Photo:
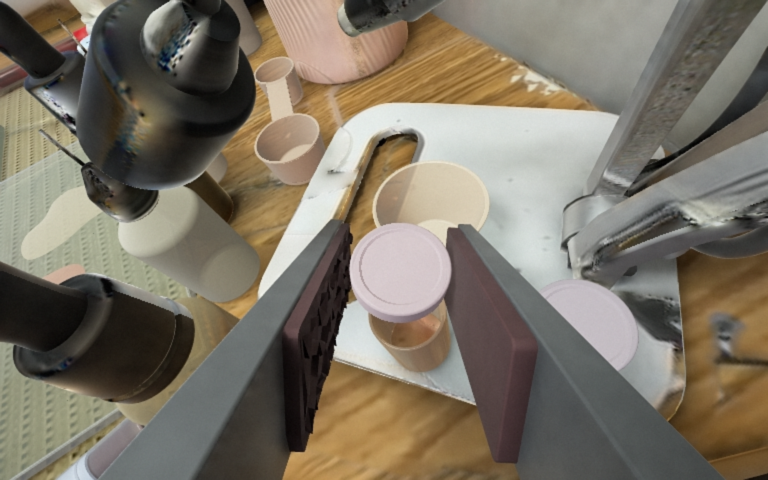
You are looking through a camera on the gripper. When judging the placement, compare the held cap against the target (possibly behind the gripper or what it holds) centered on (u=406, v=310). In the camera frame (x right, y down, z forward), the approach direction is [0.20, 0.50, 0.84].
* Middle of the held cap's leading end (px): (399, 275)
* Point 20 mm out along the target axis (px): (393, 280)
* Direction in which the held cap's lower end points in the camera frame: [0.00, 0.48, 0.88]
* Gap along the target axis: 14 mm
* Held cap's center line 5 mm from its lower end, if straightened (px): (396, 266)
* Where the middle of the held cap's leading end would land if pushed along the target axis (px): (407, 296)

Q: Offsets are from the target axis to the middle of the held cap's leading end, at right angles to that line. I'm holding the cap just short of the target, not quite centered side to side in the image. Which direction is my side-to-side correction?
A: Leftward.

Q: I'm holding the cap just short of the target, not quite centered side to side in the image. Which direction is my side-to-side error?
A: Rightward.

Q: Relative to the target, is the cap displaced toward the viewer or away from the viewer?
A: Away from the viewer

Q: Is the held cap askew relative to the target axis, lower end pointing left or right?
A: Left

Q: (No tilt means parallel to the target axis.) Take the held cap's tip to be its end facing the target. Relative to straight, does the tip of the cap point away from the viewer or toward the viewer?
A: away

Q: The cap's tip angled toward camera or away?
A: away
